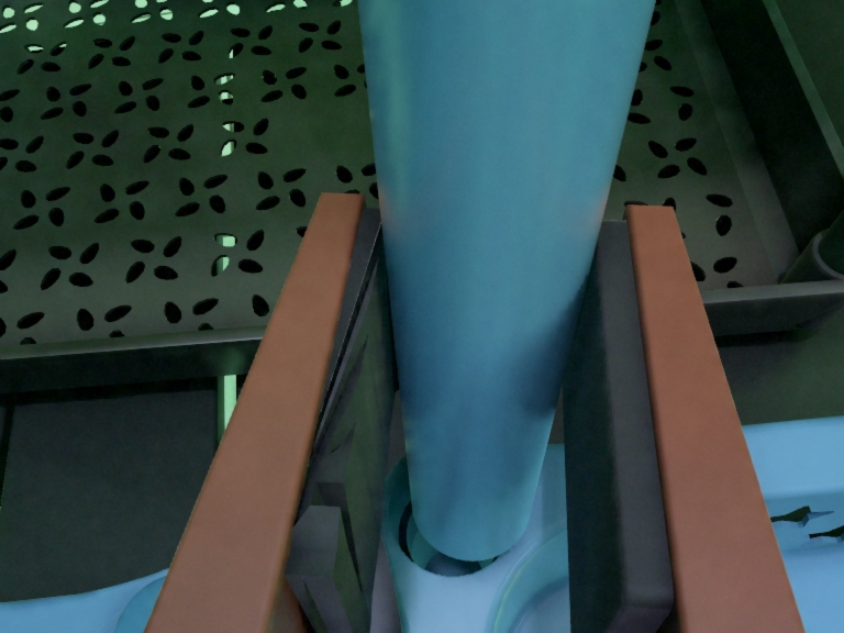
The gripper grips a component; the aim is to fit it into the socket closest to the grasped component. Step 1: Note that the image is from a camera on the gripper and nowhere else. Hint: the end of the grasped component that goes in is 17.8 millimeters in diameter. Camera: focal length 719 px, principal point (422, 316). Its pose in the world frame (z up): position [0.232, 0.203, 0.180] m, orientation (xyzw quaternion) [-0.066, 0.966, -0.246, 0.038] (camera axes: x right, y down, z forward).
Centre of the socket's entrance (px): (452, 509)
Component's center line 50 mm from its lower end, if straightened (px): (481, 369)

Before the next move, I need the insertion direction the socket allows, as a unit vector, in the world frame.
[0.00, 0.00, -1.00]

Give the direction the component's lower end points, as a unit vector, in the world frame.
[-0.01, 0.21, -0.98]

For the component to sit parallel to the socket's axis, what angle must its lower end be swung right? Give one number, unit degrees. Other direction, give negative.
+1

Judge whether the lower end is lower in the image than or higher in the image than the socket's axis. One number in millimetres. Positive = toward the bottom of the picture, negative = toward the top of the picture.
+0.3

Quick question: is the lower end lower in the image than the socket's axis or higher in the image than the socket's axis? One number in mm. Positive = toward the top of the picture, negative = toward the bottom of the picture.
-0.3
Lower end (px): (470, 507)

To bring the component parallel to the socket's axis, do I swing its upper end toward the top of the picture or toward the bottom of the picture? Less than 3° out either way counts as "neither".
Down

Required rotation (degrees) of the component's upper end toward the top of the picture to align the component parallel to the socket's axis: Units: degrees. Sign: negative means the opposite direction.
-12

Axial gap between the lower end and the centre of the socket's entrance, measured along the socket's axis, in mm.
Hard to tell from nearly end-on: about 0 to 8 mm. A side view would settle it.
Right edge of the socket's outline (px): (515, 509)

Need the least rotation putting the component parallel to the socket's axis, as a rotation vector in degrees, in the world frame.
[-12, -1, 0]
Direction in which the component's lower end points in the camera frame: [0.02, 0.65, 0.76]
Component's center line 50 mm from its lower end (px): (485, 276)
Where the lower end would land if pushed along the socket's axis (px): (470, 511)
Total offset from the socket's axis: 2.8 mm
